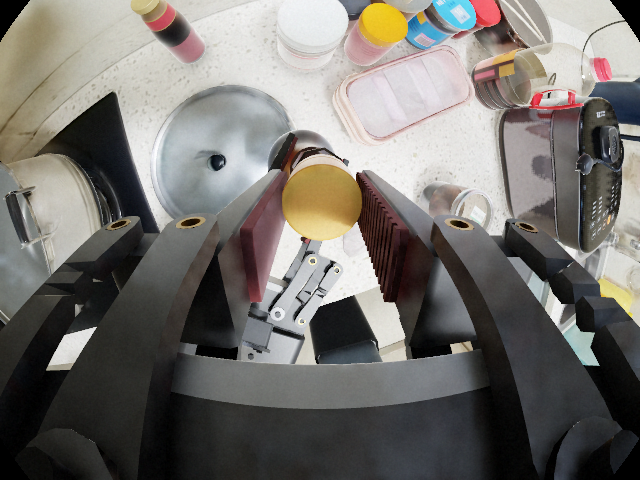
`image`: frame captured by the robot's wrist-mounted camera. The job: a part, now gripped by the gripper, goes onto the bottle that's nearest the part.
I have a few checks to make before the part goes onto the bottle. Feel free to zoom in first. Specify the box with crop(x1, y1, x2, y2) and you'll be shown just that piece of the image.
crop(270, 120, 410, 260)
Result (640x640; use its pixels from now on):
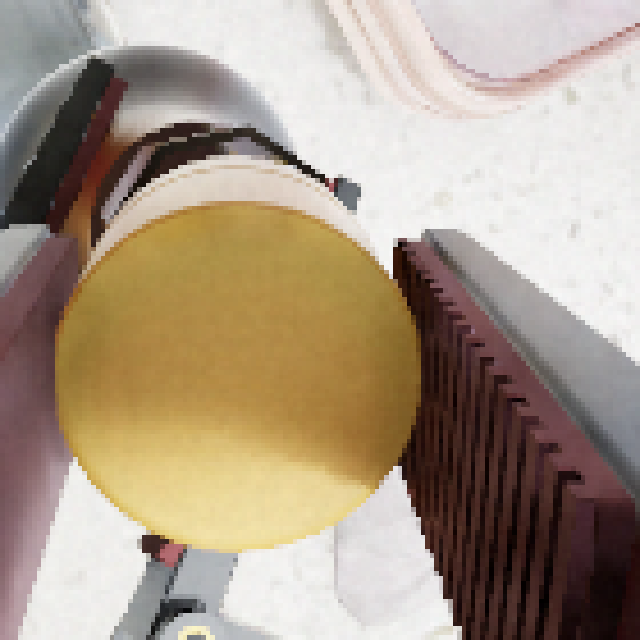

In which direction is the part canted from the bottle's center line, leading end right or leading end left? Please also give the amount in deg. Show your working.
Leading end at (234, 297)
30 mm back along its center line: (237, 381)
If it were straight, that would be at (281, 335)
The difference has a component of 43.3 px left
At about 10.94 px/mm, that's 43.3 / 10.94 = 4.0 mm
Its tail end leans asin(4.0 / 30) = 8° that way, so its leading end points right
=> Right, 8 deg

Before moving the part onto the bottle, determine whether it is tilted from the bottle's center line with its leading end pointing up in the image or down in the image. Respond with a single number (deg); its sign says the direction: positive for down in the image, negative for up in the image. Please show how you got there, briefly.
Leading end at (234, 297)
30 mm back along its center line: (237, 381)
If it were straight, that would be at (281, 335)
The difference has a component of 46.5 px down in the image
At about 10.89 px/mm, that's 46.5 / 10.89 = 4.3 mm
Its tail end leans asin(4.3 / 30) = 8° that way, so its leading end points up in the image
=> -8

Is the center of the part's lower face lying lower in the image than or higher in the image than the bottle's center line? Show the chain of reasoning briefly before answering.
Leading end at (234, 297), bottle at (228, 242)
Gap along the axis ≈ 4.9 mm
Pushed straight on, it lands at (228, 293)
Its miss has a component of 51.2 px down in the image
Scale that way ≈ 8.38 px/mm
Offset = 51.2 / 8.38 = 6.1 mm
=> Lower

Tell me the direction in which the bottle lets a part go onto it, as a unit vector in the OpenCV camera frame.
[-0.14, -0.32, 0.94]

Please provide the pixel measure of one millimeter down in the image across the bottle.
8.4

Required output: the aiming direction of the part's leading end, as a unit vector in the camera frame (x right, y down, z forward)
[0.00, -0.45, 0.89]

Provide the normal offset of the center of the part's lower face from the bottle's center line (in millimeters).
6.1 mm
